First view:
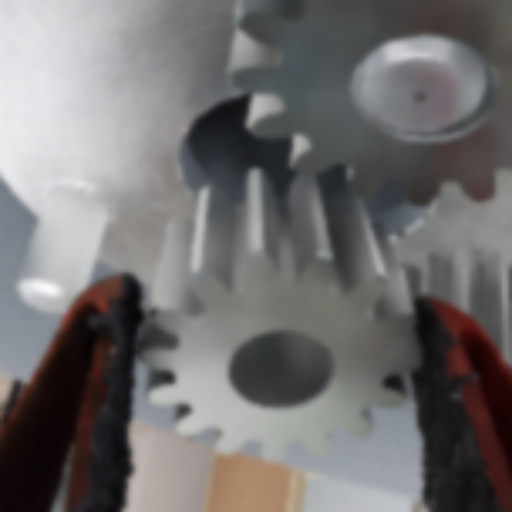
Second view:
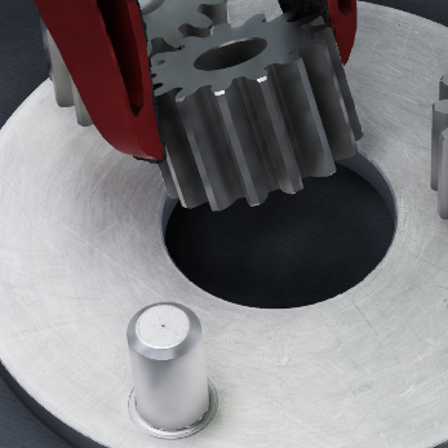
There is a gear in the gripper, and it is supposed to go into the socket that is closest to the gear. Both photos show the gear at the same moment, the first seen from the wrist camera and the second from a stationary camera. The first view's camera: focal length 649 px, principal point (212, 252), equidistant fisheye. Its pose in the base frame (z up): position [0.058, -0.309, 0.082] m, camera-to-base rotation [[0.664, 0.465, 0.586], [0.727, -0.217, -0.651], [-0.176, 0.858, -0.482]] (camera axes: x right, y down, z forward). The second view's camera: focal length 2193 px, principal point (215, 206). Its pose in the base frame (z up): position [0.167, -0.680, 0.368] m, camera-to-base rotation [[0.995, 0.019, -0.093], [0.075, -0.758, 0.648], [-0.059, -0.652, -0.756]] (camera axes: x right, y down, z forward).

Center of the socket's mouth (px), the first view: (308, 182)
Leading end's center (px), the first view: (275, 275)
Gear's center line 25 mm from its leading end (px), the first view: (281, 371)
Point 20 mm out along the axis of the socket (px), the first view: (296, 273)
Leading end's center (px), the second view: (265, 163)
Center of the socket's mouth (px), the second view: (278, 215)
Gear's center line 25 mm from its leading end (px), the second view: (230, 54)
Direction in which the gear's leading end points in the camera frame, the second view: [0.29, 0.88, 0.38]
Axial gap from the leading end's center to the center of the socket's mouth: 20.5 mm
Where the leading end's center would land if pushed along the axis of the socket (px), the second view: (269, 226)
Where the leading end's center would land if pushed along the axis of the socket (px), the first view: (288, 182)

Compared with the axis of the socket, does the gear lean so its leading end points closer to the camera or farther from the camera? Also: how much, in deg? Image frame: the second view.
Closer, 26°

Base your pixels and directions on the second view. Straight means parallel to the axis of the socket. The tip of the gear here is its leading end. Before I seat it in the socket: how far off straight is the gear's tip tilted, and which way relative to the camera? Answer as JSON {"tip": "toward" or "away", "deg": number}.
{"tip": "toward", "deg": 26}

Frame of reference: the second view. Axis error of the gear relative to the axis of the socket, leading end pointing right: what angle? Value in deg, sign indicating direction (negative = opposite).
13

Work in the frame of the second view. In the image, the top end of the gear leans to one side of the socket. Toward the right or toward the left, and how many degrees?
Toward the left, 13°

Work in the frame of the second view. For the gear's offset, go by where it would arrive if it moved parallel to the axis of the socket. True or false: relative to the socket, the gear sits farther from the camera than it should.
False

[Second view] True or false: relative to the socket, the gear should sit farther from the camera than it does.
True

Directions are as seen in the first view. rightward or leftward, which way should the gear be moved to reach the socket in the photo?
rightward
